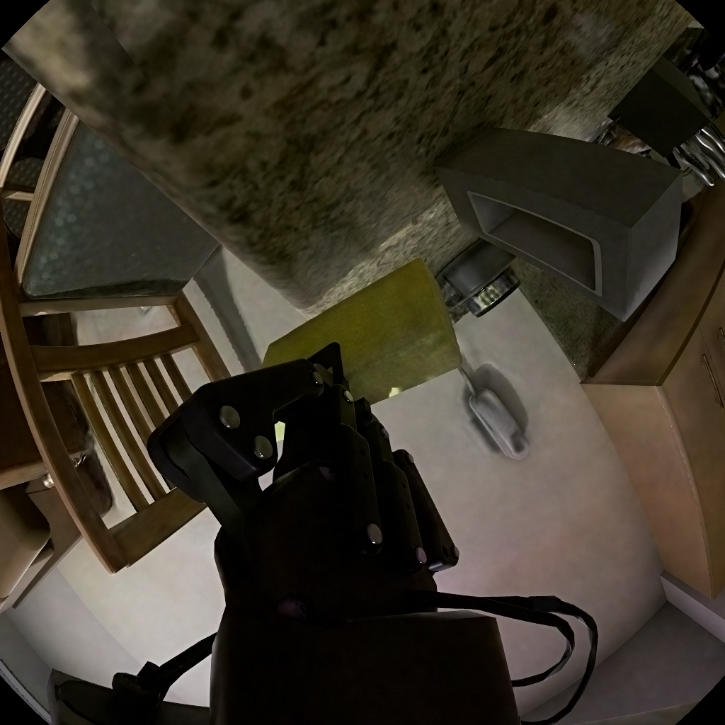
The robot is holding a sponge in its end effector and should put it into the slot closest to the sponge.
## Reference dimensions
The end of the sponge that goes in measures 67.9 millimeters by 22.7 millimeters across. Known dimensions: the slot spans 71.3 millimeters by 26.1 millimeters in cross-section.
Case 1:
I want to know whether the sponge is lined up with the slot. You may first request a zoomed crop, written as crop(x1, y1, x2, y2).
crop(220, 40, 660, 480)
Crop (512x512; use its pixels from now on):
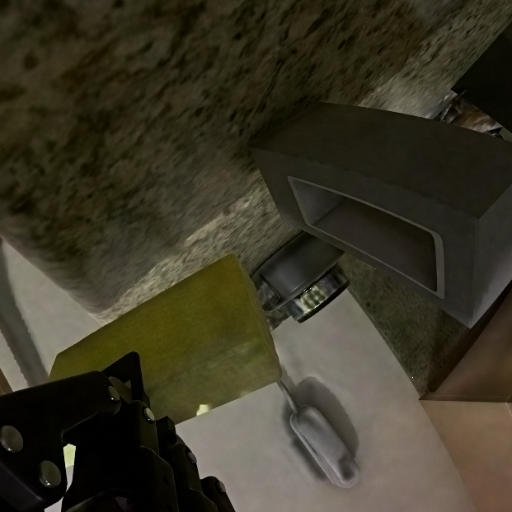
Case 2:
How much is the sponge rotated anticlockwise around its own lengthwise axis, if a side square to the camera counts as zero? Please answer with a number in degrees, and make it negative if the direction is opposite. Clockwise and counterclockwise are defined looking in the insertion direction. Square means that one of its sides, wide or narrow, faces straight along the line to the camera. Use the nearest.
-34
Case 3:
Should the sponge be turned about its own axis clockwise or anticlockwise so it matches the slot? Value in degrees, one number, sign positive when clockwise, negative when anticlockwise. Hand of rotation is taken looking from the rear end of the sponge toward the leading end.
9
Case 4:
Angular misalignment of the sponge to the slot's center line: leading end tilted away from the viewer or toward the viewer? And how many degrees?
toward, 19 degrees
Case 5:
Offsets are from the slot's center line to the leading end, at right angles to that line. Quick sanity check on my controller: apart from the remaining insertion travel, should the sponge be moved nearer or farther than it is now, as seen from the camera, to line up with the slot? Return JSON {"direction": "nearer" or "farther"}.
{"direction": "nearer"}
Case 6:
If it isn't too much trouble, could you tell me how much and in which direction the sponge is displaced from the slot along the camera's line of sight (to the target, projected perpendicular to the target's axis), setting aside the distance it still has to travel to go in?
23.7 mm away from the camera
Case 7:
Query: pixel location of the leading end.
[257, 304]
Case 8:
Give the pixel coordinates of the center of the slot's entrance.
[360, 227]
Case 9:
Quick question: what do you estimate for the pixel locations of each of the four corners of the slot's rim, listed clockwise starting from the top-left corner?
[291, 177], [435, 234], [437, 293], [309, 224]
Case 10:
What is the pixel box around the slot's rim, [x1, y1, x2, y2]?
[291, 177, 437, 293]
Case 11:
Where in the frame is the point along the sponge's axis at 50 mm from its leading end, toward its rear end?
[157, 355]
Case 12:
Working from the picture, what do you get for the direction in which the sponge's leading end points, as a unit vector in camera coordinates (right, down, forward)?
[0.83, -0.40, -0.40]
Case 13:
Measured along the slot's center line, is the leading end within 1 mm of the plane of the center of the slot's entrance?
no
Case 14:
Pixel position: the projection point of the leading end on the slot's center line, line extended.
[271, 299]
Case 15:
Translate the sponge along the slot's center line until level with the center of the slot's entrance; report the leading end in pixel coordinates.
[336, 241]
